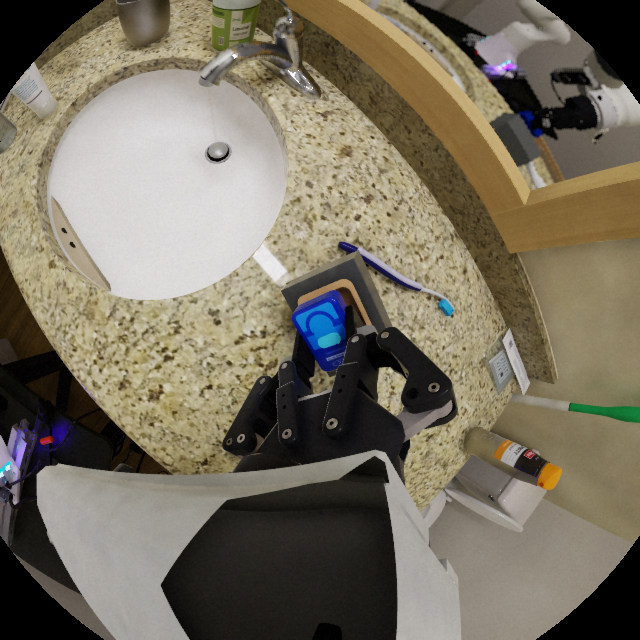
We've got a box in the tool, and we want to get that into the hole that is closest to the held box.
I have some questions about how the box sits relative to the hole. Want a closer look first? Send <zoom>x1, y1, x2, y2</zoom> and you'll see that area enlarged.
<zoom>250, 240, 430, 420</zoom>
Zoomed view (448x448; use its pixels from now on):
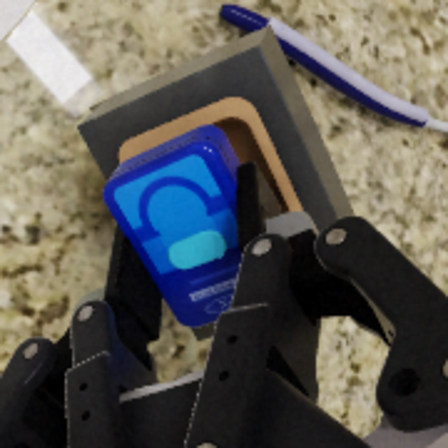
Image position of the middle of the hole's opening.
x=223, y=212
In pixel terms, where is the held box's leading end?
x=204, y=216
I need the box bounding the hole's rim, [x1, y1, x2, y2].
[128, 110, 315, 298]
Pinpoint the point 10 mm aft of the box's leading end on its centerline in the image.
x=199, y=231
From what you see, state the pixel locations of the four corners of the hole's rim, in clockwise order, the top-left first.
x=128, y=157, x=242, y=110, x=315, y=265, x=206, y=298
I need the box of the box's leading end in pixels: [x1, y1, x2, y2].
[111, 117, 294, 302]
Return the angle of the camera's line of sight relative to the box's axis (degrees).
28
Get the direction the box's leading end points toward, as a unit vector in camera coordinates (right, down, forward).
[0.19, -0.43, 0.88]
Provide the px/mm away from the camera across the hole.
2.5
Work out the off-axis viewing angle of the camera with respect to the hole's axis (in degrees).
29
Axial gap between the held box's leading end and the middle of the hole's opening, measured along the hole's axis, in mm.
16.6 mm
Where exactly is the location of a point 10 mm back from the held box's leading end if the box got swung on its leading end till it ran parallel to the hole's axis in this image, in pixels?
x=197, y=231
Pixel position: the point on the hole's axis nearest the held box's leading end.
x=214, y=235
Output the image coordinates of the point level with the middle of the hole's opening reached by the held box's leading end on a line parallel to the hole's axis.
x=214, y=194
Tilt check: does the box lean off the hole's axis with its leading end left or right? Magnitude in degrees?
3 deg left
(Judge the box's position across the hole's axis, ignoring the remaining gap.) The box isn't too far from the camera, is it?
No, it isn't.
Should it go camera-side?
No.
